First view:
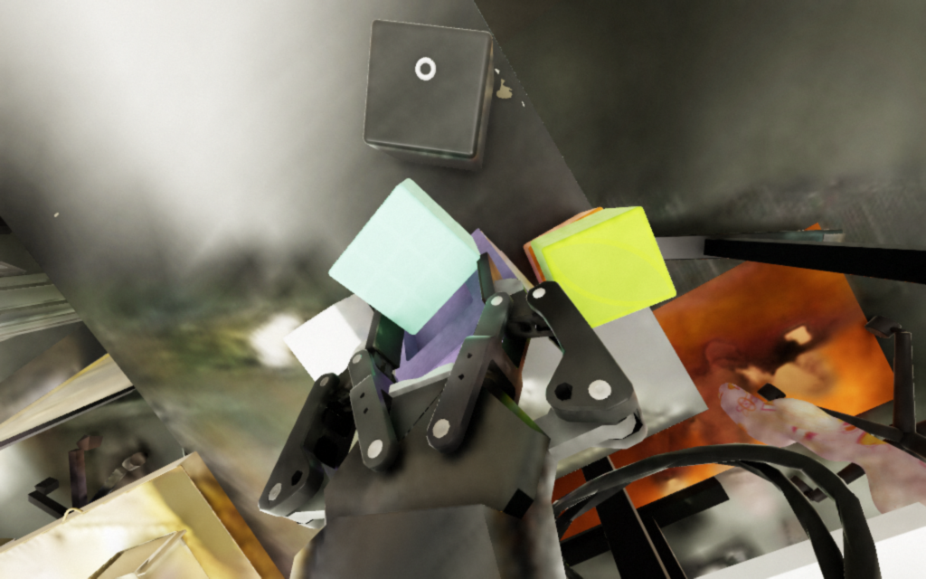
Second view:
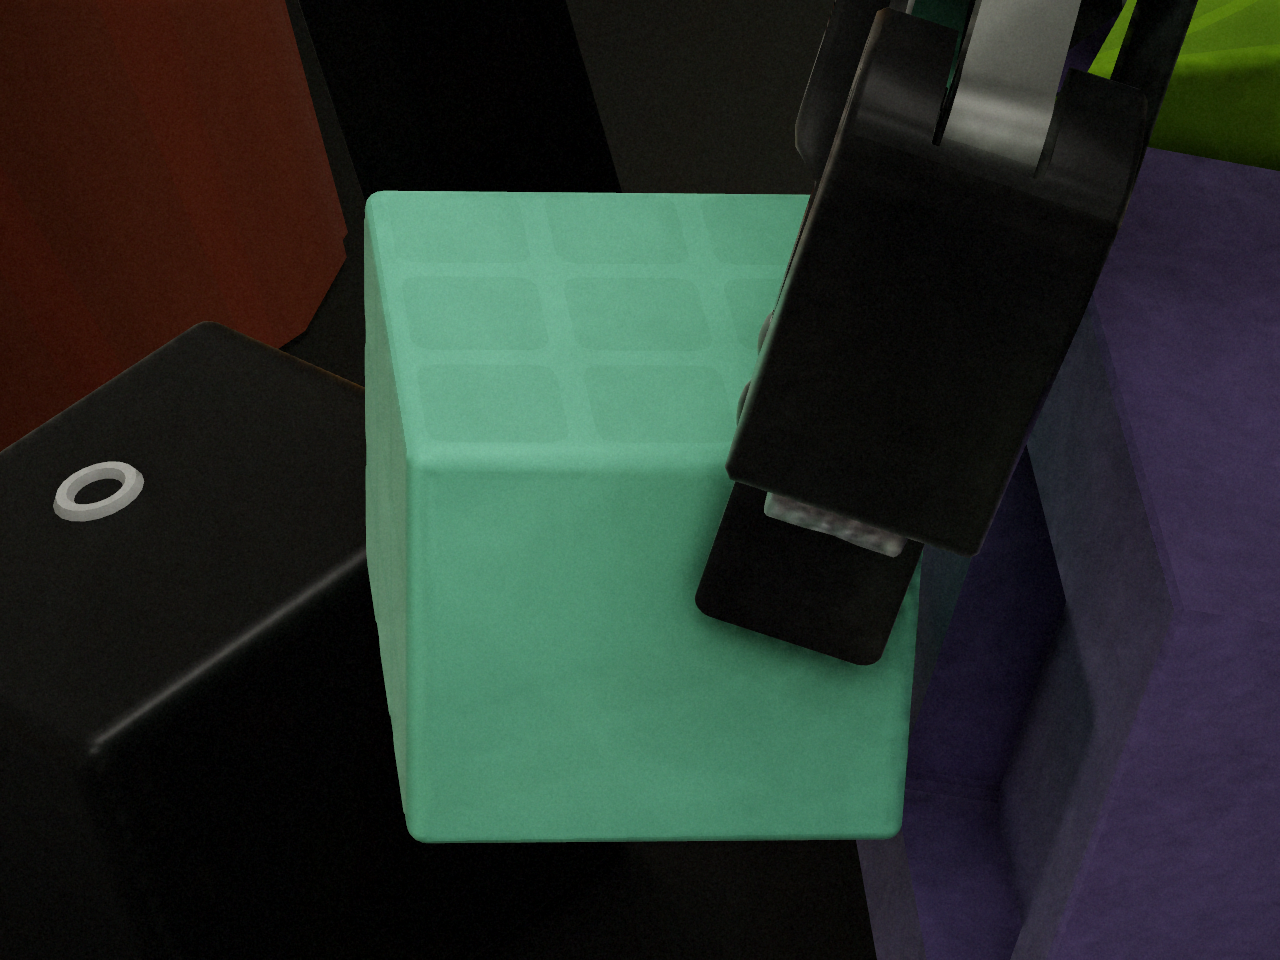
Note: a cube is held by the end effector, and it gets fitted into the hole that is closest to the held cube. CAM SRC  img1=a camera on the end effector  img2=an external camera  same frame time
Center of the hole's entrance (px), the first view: [432, 308]
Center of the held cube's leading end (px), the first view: [446, 283]
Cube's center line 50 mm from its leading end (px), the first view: [382, 231]
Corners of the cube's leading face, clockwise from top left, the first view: [473, 238], [485, 261], [414, 337], [418, 299]
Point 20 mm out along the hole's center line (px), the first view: [411, 293]
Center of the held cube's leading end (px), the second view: [874, 511]
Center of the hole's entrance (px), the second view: [988, 756]
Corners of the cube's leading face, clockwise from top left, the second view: [844, 188], [934, 456], [905, 845], [822, 558]
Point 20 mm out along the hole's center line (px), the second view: [823, 731]
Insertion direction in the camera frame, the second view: [0.97, 0.16, 0.19]
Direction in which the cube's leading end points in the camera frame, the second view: [0.99, -0.05, 0.12]
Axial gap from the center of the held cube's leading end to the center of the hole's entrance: 15.2 mm
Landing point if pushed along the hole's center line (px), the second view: [996, 531]
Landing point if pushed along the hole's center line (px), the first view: [462, 296]
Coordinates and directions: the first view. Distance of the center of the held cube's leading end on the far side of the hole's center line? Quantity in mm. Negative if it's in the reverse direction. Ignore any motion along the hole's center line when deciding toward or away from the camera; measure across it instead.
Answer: -22.2
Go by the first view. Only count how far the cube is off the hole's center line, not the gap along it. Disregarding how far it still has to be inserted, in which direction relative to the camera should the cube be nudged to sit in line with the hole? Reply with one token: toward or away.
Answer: away
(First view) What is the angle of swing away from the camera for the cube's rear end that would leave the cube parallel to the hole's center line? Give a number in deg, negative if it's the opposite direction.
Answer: -13
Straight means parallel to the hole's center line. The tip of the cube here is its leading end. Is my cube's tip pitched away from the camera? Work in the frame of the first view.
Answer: No.
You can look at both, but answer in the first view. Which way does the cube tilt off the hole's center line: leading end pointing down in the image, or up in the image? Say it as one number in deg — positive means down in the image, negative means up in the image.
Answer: 0
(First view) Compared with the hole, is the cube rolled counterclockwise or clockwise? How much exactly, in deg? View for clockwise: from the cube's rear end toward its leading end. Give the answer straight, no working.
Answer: 0°
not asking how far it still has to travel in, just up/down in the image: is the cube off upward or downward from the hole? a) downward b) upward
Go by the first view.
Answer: b
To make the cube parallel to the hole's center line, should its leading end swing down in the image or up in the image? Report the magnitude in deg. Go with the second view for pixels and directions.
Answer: Down, 12°
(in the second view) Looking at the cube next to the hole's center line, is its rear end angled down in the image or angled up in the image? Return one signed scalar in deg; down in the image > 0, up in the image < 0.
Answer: 12
